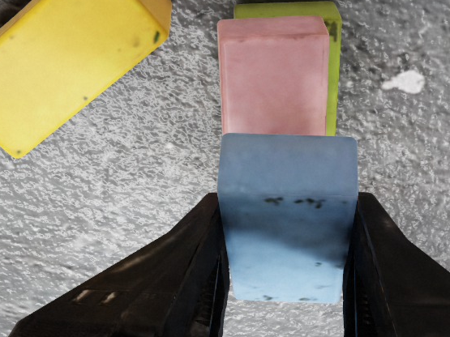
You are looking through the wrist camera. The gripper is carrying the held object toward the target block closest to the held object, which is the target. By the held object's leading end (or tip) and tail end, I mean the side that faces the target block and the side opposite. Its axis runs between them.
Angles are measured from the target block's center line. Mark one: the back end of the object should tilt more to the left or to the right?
right
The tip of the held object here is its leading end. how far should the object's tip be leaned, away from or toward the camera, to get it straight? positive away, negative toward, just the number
+26°
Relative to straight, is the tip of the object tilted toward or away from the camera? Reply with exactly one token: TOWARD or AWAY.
TOWARD
